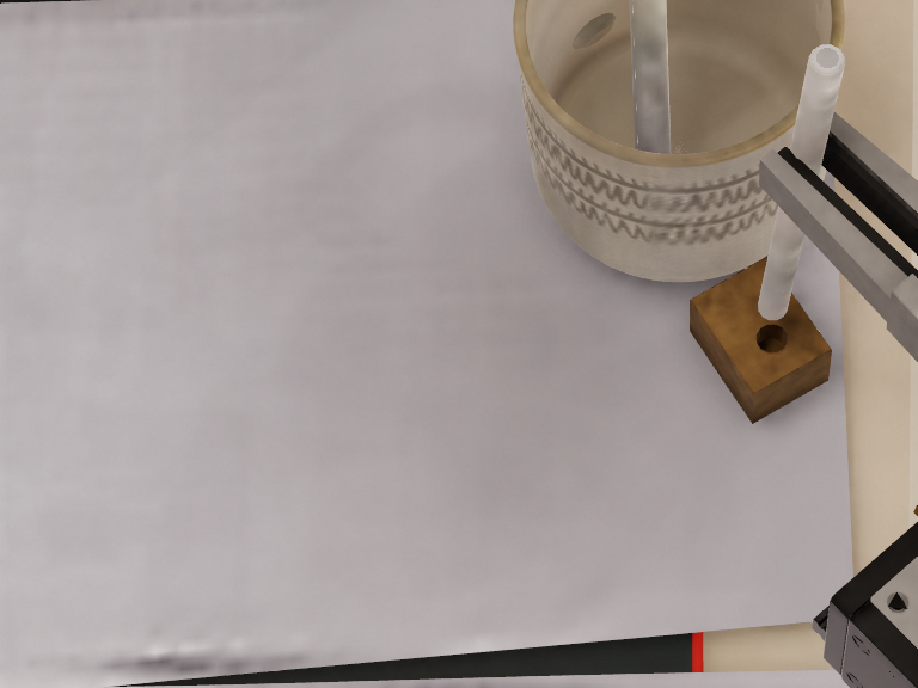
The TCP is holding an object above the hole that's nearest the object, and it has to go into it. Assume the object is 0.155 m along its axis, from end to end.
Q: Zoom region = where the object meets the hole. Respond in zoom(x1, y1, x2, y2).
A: zoom(720, 230, 860, 370)
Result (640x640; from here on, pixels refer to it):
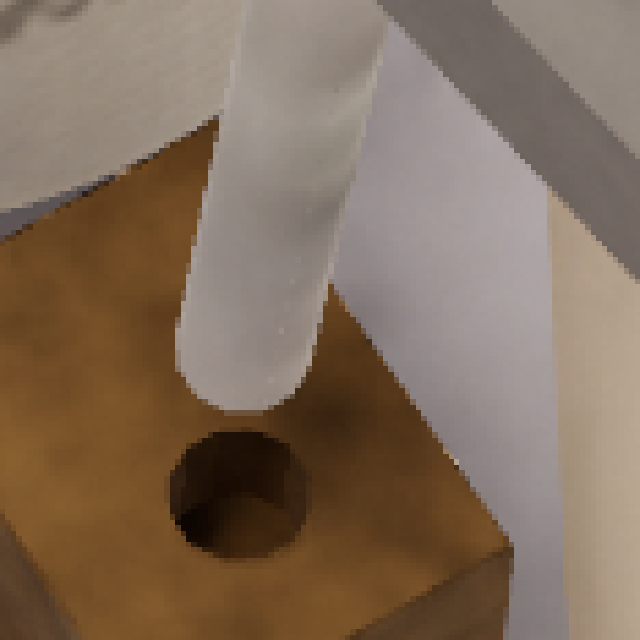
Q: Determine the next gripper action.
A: Swing the object's rear end 3° left and 3° farther from the camera, pivoting on its leading end. Move the object 3 mm closer to the camera. Then slide it straight in.
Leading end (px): (241, 358)
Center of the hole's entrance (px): (239, 495)
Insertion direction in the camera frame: [0.08, 0.39, 0.92]
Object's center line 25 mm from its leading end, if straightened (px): (252, 184)
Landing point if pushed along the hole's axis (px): (234, 453)
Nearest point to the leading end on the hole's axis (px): (245, 401)
